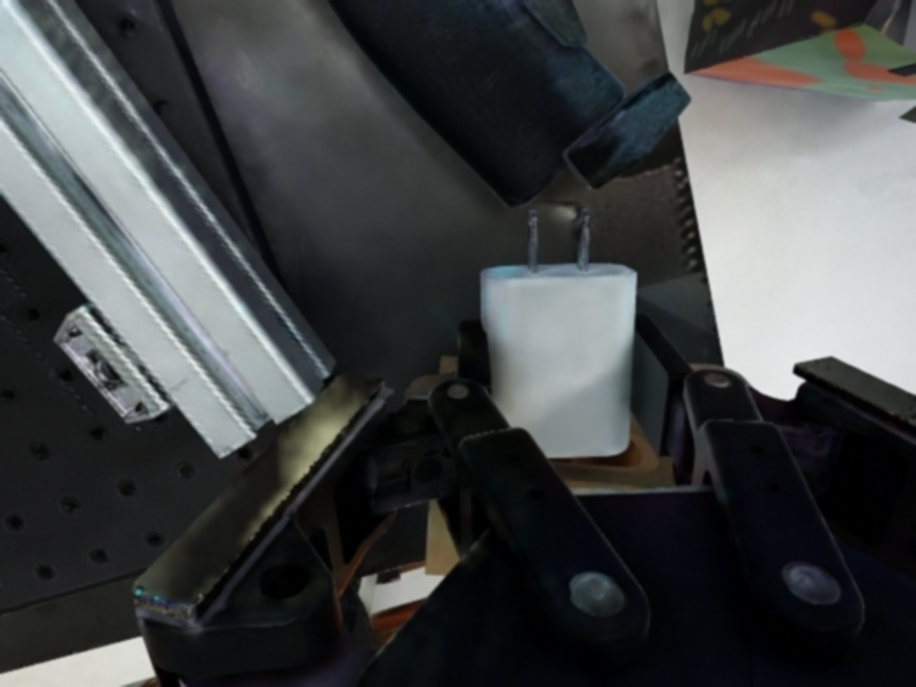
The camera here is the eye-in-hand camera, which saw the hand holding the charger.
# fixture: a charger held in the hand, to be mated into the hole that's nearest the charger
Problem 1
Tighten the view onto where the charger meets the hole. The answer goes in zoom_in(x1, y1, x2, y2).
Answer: zoom_in(370, 120, 800, 550)
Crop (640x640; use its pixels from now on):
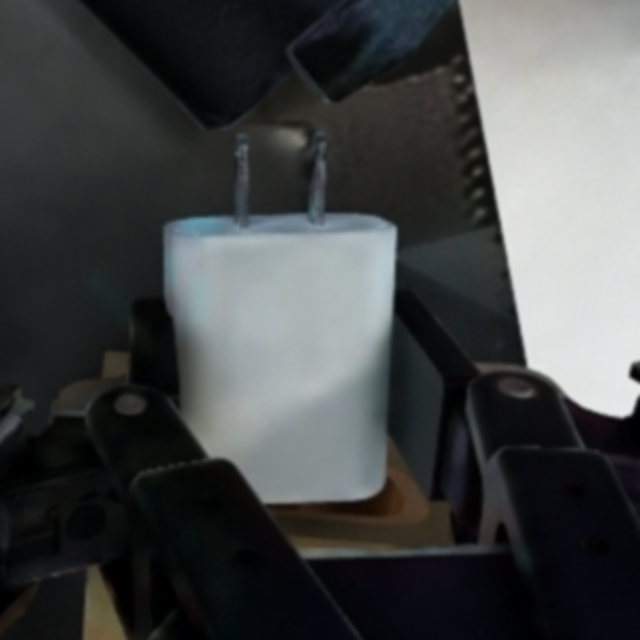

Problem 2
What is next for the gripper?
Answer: Tilt the charger's back end 8 degrees right, pivoting on its leading end. Shift the charger 0.48 cm right and 1.05 cm away from the camera. Then slide it straight in.
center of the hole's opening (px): (299,481)
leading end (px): (274,477)
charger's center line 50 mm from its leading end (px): (277,208)
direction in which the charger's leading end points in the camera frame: [0.03, 0.97, 0.26]
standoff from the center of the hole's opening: 0.47 cm
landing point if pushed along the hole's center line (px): (270,500)
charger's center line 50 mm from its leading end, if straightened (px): (317,211)
